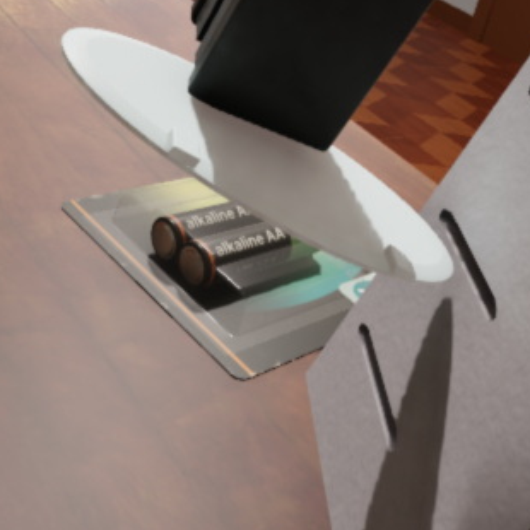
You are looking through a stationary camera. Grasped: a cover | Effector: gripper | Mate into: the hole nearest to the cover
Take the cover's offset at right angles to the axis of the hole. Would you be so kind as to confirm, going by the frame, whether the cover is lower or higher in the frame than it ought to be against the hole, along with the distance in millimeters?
Lower, 1 mm

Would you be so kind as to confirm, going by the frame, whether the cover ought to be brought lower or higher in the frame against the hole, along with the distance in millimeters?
Higher, 1 mm

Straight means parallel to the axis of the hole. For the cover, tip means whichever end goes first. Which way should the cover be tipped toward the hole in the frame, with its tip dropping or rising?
rising

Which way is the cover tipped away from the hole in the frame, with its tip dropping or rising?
dropping

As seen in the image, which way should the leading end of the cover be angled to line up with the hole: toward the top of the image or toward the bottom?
top

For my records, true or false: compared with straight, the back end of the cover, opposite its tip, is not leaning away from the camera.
True

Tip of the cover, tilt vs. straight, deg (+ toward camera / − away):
-4°

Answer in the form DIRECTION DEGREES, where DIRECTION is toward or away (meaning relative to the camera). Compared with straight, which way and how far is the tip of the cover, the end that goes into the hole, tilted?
away 4

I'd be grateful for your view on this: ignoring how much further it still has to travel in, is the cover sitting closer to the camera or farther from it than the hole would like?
farther

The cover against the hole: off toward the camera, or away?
away

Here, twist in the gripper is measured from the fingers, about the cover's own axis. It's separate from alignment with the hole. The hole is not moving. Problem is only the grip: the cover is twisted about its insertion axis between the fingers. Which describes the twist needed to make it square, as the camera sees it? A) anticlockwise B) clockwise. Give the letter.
B

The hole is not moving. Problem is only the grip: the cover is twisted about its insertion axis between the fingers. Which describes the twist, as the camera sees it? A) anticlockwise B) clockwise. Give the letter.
A
